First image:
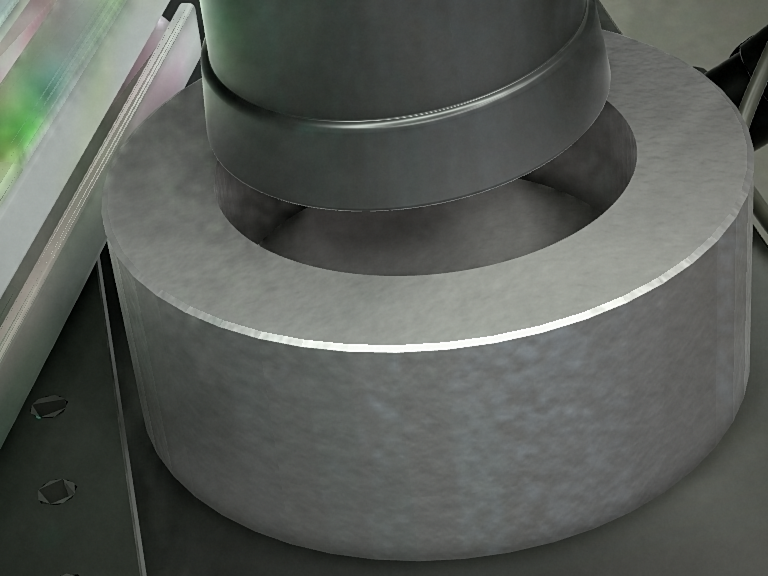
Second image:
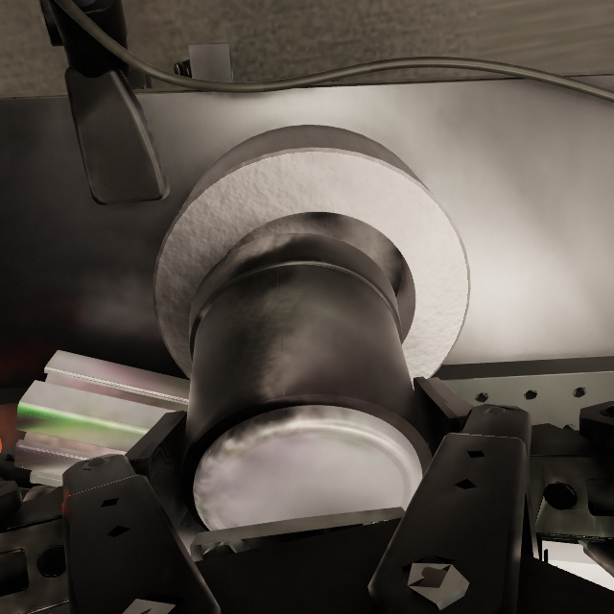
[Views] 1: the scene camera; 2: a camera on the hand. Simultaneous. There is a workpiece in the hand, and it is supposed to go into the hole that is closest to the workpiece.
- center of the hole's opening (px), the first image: (423, 156)
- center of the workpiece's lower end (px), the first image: (407, 96)
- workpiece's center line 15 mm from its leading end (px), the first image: (395, 25)
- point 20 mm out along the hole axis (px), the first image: (414, 60)
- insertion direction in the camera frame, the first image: [0.09, 0.82, 0.56]
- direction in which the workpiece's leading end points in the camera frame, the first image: [0.15, 0.80, 0.59]
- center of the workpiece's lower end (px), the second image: (294, 326)
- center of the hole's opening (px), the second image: (312, 310)
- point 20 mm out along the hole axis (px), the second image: (315, 339)
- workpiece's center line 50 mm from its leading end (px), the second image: (301, 430)
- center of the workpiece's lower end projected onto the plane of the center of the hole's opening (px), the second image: (294, 313)
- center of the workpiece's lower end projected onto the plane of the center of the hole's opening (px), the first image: (411, 139)

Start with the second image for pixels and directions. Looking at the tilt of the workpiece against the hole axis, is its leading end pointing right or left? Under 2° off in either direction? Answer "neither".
neither

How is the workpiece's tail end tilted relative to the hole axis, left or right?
right

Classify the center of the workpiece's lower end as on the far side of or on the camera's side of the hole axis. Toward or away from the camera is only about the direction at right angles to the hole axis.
far side

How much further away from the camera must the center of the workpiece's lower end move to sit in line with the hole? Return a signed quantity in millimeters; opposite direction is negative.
-1

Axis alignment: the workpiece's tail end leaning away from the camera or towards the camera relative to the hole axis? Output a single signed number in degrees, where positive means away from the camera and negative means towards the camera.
4

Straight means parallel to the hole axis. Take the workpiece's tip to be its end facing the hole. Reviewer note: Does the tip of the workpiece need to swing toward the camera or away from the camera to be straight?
The tip needs to swing 4° away from the camera.

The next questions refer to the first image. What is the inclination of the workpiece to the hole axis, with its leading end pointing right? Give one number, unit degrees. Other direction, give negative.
3

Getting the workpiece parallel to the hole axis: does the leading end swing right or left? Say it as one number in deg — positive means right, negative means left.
-3
